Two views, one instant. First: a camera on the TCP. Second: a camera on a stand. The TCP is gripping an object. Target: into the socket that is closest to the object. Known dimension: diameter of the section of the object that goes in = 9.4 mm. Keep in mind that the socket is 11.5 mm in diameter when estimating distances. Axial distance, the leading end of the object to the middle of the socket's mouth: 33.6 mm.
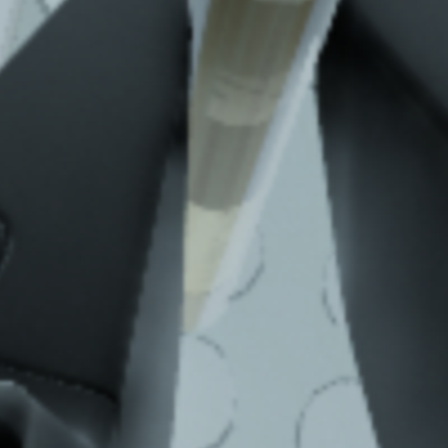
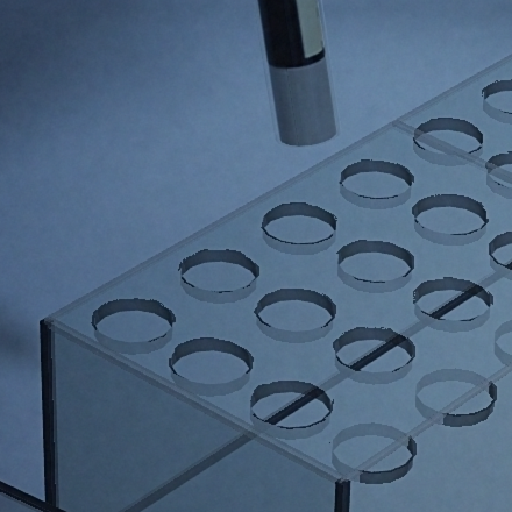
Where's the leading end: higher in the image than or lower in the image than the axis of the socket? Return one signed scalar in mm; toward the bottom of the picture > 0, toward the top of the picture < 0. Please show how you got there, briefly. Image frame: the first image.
Leading end at x=183, y=276, socket at x=210, y=243
Gap along the axis ≈ 33.6 mm
Pushed straight in, it lands at x=182, y=275
Its miss has a component of 31.6 px toward the bottom of the picture
Scale that way ≈ 9.79 px/mm
Offset = 31.6 / 9.79 = 3.2 mm
=> 3.2
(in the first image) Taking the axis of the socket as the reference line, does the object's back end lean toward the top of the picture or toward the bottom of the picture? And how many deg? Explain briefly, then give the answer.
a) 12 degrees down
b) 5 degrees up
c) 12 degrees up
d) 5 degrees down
Leading end at x=183, y=276
50 mm back along its center line: x=224, y=114
If it were straight, that would be at x=185, y=280
The difference has a component of 167.2 px toward the top of the picture
At about 15.65 px/mm, that's 167.2 / 15.65 = 10.7 mm
Its back end leans asin(10.7 / 50) = 12° that way, so its leading end points toward the bottom of the picture
=> c
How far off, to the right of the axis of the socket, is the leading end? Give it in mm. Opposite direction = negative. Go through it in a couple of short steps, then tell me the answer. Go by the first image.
Leading end at x=183, y=276, socket at x=210, y=243
Gap along the axis ≈ 33.6 mm
Pushed straight in, it lands at x=182, y=275
Its miss has a component of 29.2 px left
Scale that way ≈ 8.86 px/mm
Offset = 29.2 / 8.86 = 3.3 mm
=> -3.3
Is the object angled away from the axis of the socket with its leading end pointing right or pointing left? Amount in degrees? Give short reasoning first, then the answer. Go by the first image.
Leading end at x=183, y=276
50 mm back along its center line: x=224, y=114
If it were straight, that would be at x=185, y=280
The difference has a component of 46.0 px right
At about 14.4 px/mm, that's 46.0 / 14.4 = 3.2 mm
Its back end leans asin(3.2 / 50) = 4° that way, so its leading end points left
=> Left, 4 degrees
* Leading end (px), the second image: x=308, y=134
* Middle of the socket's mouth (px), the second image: x=295, y=310
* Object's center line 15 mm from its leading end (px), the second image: x=293, y=36
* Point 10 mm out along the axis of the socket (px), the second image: x=296, y=255
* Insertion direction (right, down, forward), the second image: [-0.07, 0.80, 0.60]
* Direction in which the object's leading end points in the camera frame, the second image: [0.10, 0.87, 0.48]
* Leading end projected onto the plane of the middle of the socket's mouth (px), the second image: x=304, y=327
